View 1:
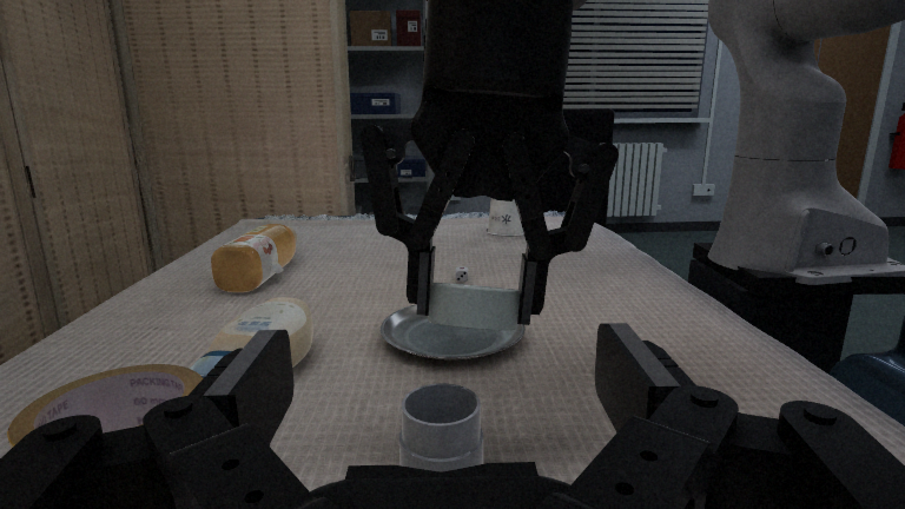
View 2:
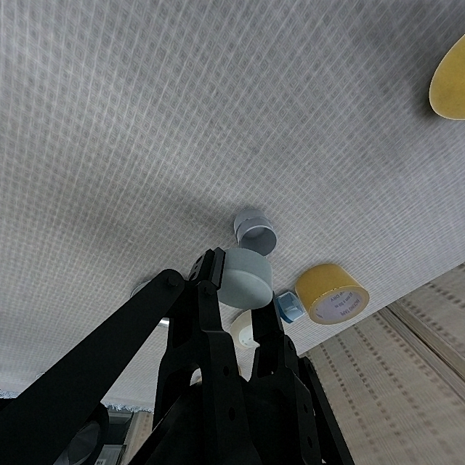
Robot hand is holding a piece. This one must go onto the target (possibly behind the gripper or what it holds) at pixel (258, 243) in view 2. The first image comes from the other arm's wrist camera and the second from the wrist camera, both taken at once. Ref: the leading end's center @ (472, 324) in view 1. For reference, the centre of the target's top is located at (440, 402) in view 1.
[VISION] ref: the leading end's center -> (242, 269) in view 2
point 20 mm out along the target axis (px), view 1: (440, 371)
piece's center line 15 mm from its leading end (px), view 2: (239, 284)
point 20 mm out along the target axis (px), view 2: (262, 253)
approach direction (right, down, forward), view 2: [-0.06, -0.47, 0.88]
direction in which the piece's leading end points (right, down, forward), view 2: [0.21, -0.60, 0.77]
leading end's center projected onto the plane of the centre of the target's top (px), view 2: (237, 243)
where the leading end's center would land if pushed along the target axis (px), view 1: (472, 388)

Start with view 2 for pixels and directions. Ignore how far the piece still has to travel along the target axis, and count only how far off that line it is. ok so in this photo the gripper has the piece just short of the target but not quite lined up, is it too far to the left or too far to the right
too far to the left

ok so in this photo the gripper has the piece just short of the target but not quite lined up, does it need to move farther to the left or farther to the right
farther to the right

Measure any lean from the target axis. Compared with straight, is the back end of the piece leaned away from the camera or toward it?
Away from the camera

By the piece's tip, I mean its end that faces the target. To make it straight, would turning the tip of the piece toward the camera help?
No

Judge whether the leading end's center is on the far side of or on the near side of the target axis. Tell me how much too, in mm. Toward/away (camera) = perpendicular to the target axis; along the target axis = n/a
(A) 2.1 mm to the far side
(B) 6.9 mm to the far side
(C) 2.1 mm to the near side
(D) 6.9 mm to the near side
D

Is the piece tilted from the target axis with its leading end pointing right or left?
right

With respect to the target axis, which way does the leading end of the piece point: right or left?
right

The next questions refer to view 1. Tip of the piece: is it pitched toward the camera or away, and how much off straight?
Toward, 18°

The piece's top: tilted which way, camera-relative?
Away from the camera.
